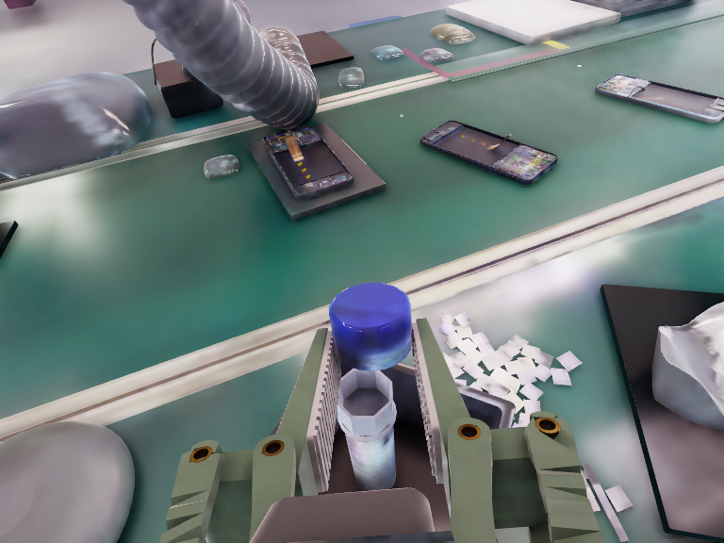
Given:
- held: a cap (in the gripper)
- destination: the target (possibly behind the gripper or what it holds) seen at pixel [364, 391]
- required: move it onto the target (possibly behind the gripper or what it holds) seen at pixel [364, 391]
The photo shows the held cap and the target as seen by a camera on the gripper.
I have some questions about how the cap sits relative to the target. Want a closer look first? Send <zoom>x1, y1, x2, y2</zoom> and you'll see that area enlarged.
<zoom>280, 280, 460, 460</zoom>
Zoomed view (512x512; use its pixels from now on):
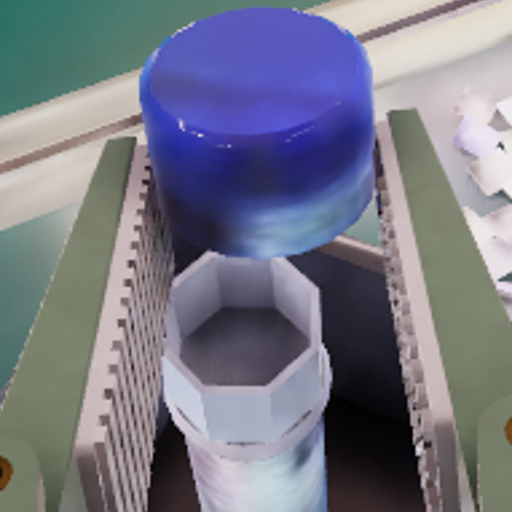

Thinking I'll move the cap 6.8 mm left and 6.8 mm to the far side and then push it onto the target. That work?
No. That move goes the wrong way. Tilt the cap's upper end 12° to the near side, pivoting on its bottom. Shift the cap 6.8 mm left and 6.8 mm to the near side. Then push it straight on.

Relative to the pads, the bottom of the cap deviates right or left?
Left
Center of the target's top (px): (238, 318)
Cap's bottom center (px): (265, 177)
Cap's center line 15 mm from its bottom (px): (257, 102)
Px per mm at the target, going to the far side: 5.4
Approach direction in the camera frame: [0.07, 0.71, 0.70]
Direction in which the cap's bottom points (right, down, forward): [0.09, 0.84, 0.54]
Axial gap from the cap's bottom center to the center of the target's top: 29.4 mm
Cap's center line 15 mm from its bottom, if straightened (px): (259, 116)
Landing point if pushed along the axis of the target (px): (274, 278)
